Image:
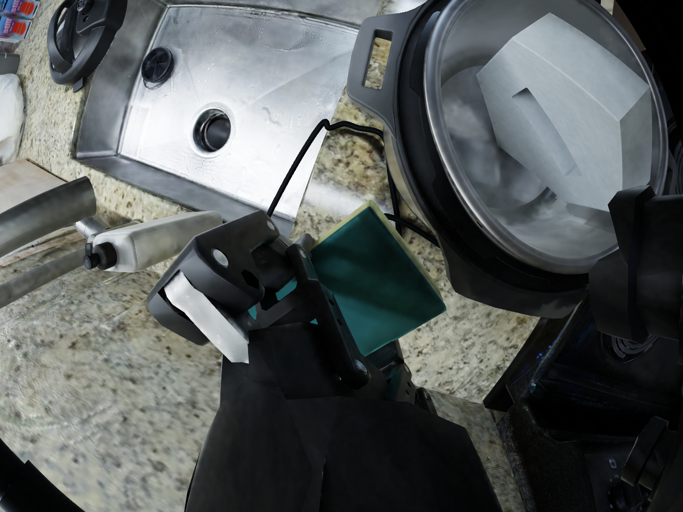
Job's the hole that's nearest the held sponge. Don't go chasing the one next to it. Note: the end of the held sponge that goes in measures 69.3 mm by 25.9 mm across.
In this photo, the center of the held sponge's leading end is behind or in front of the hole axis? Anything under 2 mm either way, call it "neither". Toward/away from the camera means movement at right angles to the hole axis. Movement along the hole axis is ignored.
in front

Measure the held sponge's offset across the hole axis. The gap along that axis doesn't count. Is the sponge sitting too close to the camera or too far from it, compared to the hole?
Too close

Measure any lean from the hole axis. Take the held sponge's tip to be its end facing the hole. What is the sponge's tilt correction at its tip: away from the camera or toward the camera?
The tip needs 4° away from the camera.

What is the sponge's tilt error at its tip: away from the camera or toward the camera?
The tip is off by 4° toward the camera.

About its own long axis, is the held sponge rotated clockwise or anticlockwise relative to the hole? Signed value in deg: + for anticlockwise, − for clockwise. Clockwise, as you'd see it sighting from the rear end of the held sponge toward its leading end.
-5

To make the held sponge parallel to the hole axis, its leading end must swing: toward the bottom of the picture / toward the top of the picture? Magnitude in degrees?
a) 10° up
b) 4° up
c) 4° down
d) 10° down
b

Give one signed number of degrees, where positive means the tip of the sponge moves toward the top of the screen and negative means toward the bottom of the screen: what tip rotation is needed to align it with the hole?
4

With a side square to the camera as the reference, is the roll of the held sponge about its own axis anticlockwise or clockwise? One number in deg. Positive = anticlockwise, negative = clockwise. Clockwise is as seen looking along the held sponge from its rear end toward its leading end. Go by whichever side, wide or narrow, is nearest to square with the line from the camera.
-21
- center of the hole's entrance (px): [548, 134]
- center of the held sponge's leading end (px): [410, 252]
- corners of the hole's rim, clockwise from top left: [510, 96], [526, 87], [583, 176], [562, 175]
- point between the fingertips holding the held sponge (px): [339, 287]
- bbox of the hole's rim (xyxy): [510, 87, 583, 176]
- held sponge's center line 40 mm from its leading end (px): [351, 292]
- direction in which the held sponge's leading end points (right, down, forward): [0.76, -0.56, -0.34]
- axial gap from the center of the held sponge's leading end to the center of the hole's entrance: 126.4 mm
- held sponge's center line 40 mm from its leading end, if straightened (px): [353, 297]
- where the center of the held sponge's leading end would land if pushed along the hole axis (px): [573, 115]
